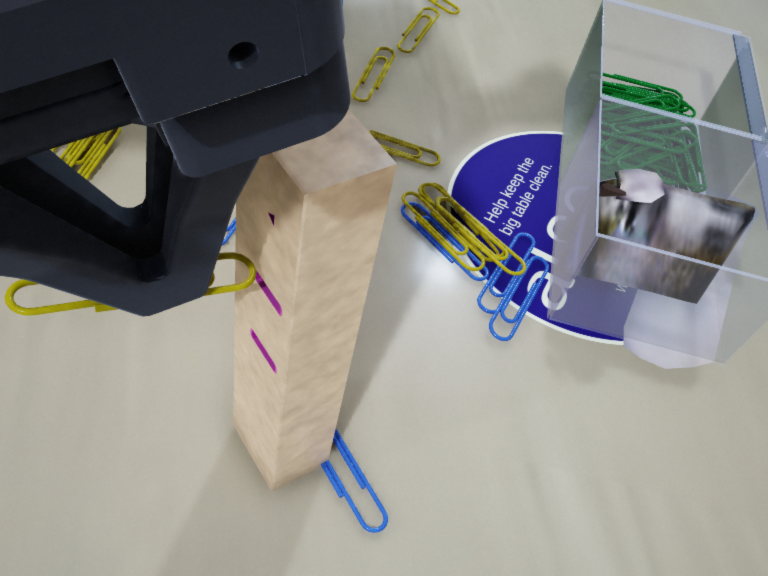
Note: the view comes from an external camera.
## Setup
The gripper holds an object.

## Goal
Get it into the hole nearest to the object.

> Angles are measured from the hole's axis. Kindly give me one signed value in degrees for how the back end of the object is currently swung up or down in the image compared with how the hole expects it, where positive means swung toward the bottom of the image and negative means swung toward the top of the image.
-12.0°
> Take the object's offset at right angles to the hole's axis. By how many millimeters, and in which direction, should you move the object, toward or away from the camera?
4 mm away from the camera
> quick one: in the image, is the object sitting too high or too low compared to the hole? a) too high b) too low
a
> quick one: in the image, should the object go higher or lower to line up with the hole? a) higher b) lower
b
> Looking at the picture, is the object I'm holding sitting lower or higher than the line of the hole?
higher
